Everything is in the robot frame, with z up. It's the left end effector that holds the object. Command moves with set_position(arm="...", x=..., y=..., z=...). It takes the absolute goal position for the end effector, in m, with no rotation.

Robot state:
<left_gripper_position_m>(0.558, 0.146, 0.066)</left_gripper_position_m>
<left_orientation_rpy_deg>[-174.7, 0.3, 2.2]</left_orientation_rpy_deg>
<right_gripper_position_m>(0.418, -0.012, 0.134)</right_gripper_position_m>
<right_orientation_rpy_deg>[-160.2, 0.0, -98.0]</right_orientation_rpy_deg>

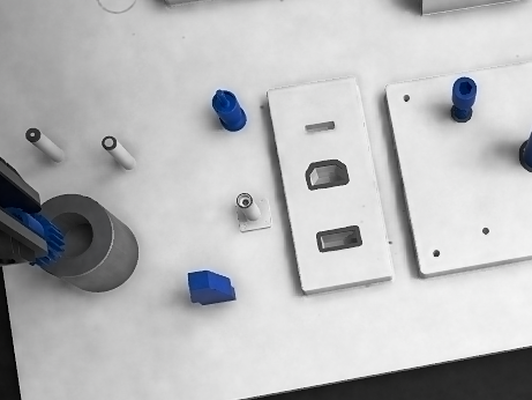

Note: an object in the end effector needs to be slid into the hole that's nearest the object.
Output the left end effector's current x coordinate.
0.558 m
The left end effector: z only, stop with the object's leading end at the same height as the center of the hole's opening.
set_position(arm="left", x=0.558, y=0.146, z=0.053)
